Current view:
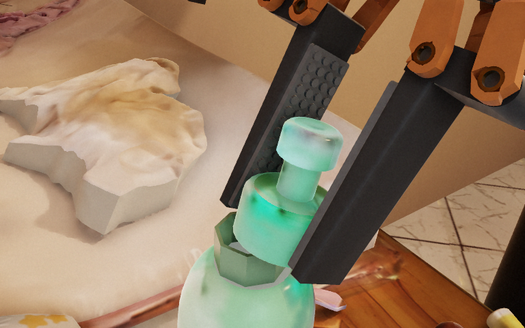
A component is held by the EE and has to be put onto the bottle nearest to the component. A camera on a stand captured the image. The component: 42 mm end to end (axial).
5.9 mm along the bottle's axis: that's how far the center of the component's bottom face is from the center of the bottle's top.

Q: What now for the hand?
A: Swing the component's top 10° left and 8° towards the camera, pivoting on its bottom. Shift the component 10 mm left and 10 mm away from the camera. Then guide it straight on.
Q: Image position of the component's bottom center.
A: (280, 238)
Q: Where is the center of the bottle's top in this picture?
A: (252, 231)
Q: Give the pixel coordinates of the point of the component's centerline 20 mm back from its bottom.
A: (296, 187)
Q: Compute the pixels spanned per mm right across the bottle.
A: 2.7
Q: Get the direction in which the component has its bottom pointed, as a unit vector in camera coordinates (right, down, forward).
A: [-0.25, 0.89, 0.39]
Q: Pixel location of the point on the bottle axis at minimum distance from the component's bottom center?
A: (253, 218)
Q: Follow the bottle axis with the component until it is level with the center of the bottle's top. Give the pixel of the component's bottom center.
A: (278, 251)
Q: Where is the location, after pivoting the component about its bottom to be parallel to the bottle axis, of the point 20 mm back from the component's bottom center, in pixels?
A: (285, 190)
